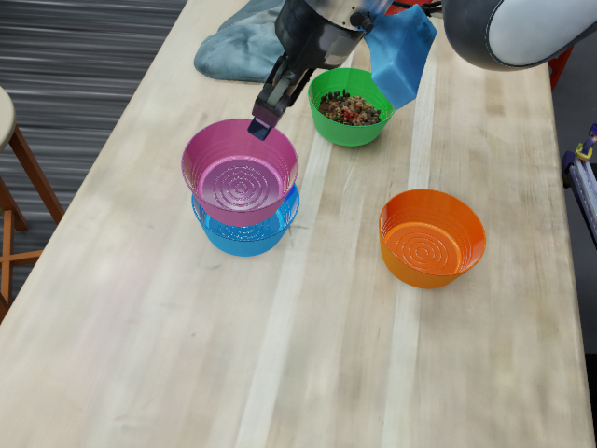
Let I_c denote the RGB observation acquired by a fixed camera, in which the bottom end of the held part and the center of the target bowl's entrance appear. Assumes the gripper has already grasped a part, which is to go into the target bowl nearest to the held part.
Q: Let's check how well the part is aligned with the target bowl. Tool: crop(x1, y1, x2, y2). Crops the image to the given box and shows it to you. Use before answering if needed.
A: crop(140, 130, 380, 370)
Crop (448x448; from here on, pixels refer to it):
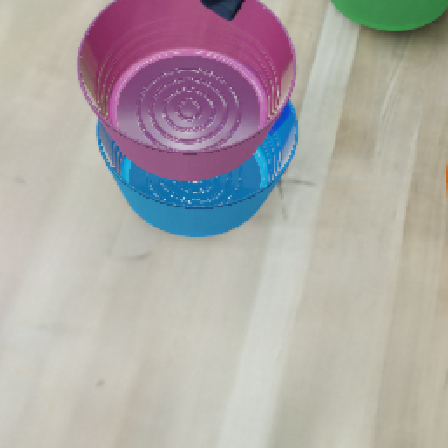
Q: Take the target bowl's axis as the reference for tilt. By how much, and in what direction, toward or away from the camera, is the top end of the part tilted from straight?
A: 6° toward the camera
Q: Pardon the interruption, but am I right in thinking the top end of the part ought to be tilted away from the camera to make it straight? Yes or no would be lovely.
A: Yes
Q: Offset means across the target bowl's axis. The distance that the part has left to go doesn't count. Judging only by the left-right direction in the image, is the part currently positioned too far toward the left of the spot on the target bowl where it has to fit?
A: Yes
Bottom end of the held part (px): (188, 113)
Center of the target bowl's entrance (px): (198, 126)
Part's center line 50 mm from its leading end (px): (188, 60)
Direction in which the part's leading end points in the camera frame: [-0.08, 0.52, 0.85]
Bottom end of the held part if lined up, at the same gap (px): (198, 113)
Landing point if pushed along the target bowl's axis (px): (188, 126)
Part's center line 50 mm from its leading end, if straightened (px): (189, 53)
